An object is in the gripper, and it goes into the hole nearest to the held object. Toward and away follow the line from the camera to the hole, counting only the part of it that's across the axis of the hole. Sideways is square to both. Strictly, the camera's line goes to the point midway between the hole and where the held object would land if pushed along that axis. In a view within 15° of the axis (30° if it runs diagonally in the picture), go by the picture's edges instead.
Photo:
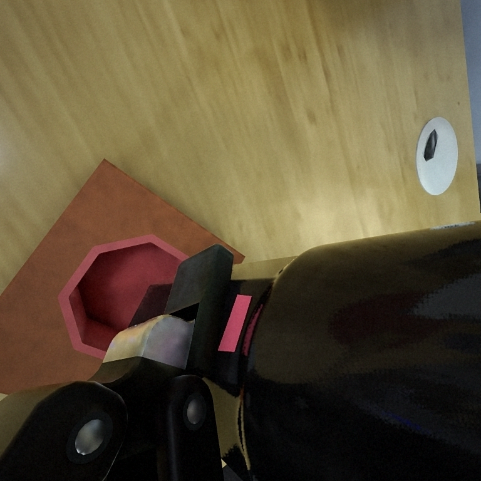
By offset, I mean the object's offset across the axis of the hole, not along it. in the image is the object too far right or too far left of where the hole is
too far right

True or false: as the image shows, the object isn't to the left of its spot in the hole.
True

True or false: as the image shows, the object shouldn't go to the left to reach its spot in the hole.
False

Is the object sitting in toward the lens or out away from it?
out

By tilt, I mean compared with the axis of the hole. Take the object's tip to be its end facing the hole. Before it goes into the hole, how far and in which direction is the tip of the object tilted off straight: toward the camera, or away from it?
3° away from the camera

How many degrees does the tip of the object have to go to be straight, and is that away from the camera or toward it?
3°, toward the camera

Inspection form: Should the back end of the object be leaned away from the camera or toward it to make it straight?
The back end should be leaned 3° away from the camera.

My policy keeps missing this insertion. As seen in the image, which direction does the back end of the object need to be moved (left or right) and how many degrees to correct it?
Left, 20 degrees

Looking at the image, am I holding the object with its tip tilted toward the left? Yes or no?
Yes

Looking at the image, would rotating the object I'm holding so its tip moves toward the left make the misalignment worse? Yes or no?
Yes
